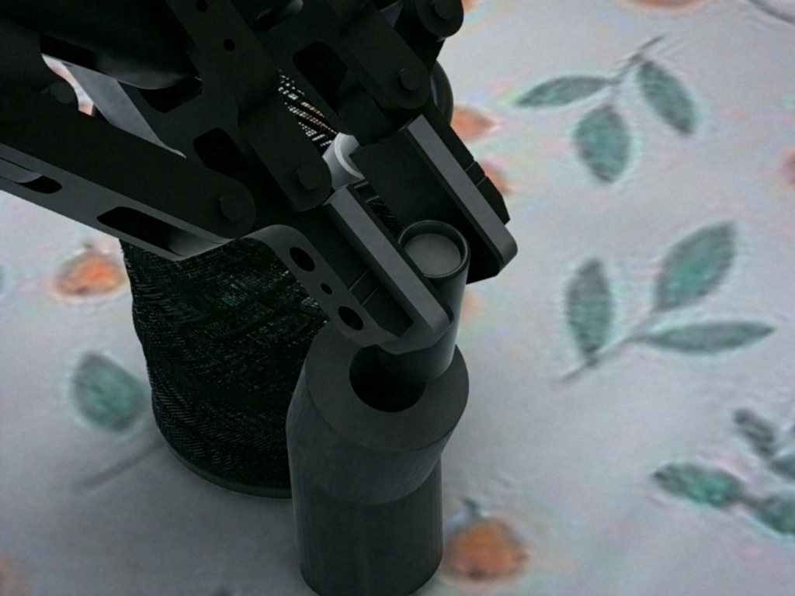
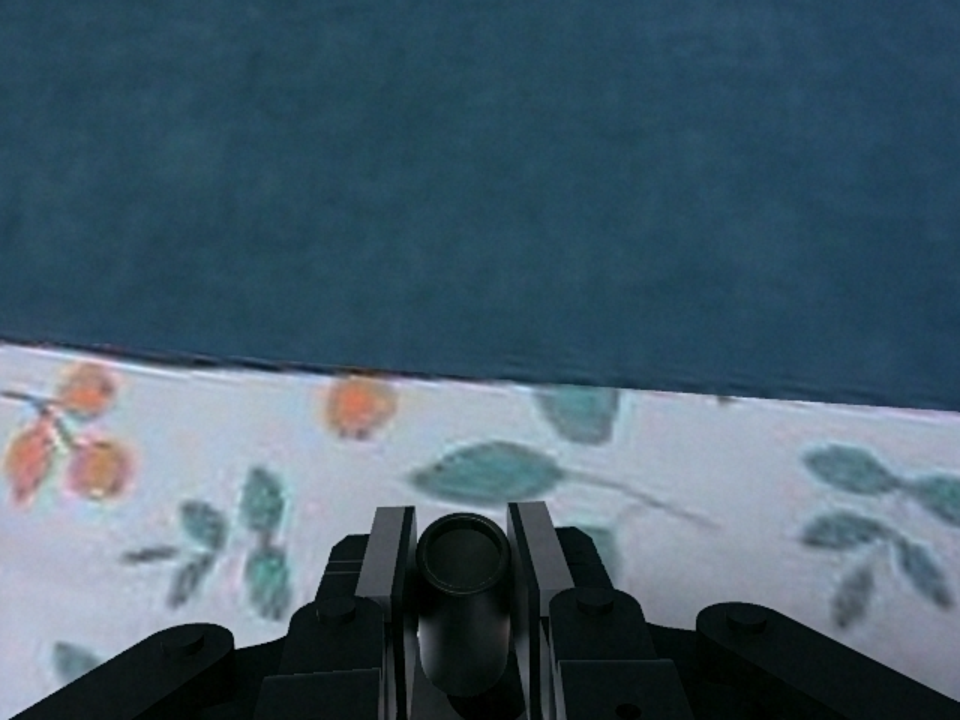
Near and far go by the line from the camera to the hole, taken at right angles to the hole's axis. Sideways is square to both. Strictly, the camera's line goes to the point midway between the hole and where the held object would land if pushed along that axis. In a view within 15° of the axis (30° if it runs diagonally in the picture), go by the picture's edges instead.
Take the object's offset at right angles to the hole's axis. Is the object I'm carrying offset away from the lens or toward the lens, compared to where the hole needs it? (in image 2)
It's offset away from the lens.
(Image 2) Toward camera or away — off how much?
1.4 mm away from the camera.
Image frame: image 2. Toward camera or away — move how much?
1.4 mm toward the camera.
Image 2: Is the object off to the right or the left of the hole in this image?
The left
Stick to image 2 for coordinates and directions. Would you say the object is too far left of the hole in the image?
Yes
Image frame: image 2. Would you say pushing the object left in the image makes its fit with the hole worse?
Yes
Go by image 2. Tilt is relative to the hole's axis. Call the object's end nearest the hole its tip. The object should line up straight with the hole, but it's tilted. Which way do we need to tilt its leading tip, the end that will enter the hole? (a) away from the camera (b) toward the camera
b
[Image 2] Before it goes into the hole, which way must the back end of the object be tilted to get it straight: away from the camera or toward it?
The back end must be tilted 8° away from the camera.
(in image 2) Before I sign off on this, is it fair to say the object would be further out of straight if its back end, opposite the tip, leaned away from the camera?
No
